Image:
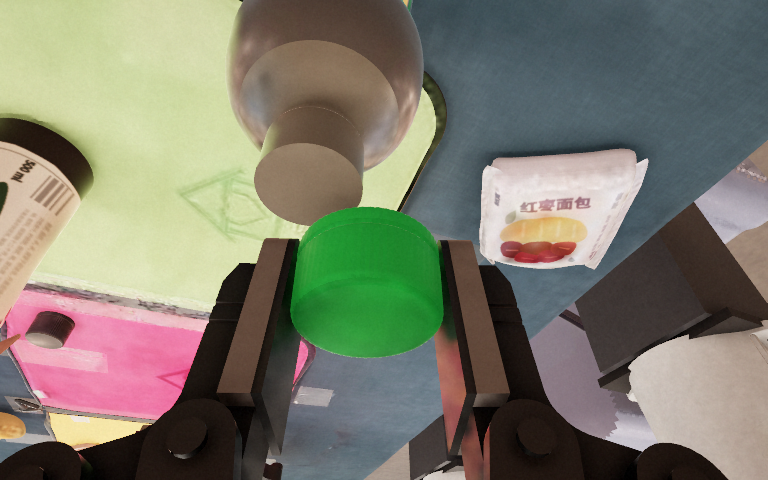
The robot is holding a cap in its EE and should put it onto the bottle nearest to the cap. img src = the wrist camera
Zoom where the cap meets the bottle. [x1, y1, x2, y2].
[130, 50, 560, 480]
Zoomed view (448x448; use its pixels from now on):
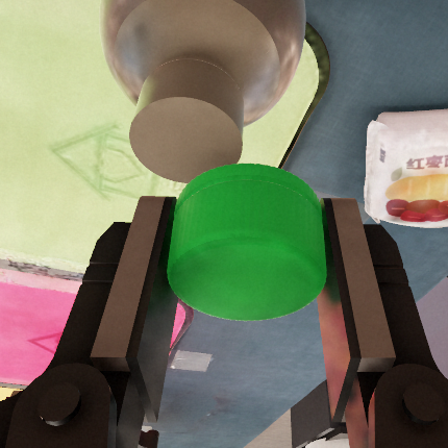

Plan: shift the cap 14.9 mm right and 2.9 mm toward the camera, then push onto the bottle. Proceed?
No. That move goes the wrong way. Shift the cap 14.9 mm left and 2.9 mm toward the camera. Then slide it straight on.

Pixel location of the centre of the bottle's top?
(186,144)

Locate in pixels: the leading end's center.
(248,214)

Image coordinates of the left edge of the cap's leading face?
(175,207)

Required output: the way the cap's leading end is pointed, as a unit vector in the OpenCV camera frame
[0.00, -0.73, 0.68]

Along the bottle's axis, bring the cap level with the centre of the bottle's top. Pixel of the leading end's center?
(249,160)

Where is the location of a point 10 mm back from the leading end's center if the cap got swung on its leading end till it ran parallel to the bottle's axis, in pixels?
(248,252)
